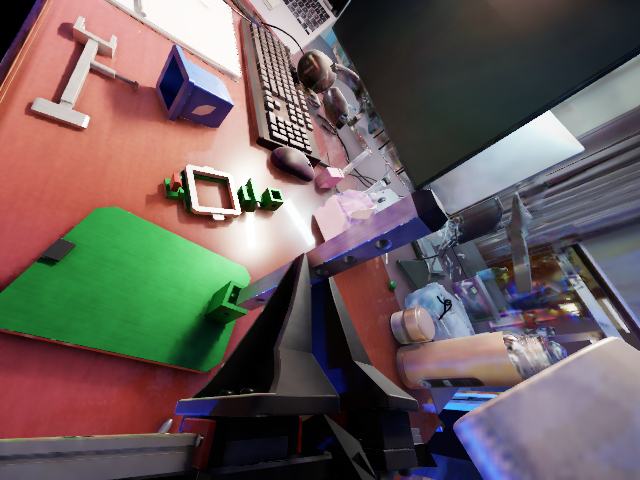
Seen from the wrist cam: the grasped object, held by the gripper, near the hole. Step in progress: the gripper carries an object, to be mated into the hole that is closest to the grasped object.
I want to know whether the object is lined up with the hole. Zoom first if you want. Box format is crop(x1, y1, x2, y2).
crop(210, 270, 310, 370)
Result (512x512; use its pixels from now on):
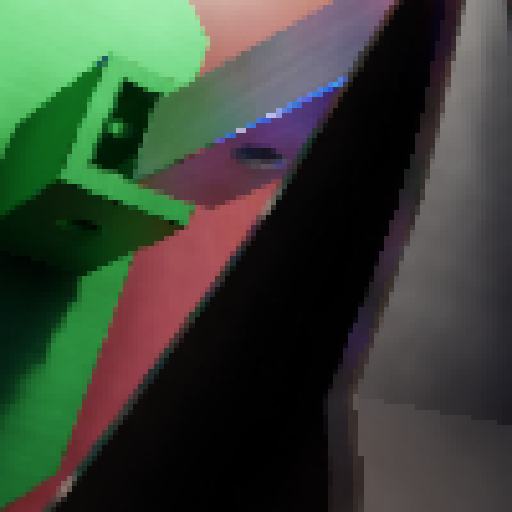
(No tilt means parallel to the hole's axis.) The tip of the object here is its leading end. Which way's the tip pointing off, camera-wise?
Toward the camera.
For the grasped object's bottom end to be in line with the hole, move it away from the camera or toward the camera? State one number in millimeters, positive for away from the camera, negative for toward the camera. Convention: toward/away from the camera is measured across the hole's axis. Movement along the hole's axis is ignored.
+7
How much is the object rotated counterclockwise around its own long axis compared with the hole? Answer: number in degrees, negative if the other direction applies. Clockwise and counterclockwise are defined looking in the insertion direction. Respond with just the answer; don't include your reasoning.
+3.9
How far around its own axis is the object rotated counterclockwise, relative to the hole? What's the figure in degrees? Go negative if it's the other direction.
+3.9
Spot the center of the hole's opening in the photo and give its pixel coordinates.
x=148, y=138
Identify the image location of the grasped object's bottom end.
x=175, y=159
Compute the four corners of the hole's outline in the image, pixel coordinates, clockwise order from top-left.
x=123, y=81, x=201, y=115, x=173, y=197, x=89, y=165
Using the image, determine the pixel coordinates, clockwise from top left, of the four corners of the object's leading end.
x=149, y=107, x=219, y=134, x=201, y=210, x=127, y=186
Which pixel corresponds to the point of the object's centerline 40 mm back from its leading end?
x=322, y=86
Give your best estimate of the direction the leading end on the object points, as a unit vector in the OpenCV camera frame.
[-0.71, 0.41, 0.57]
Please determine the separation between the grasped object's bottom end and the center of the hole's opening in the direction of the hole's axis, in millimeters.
18 mm
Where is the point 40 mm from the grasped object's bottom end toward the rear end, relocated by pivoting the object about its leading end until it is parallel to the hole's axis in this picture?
x=304, y=85
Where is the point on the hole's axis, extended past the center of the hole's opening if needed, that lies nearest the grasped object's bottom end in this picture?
x=195, y=109
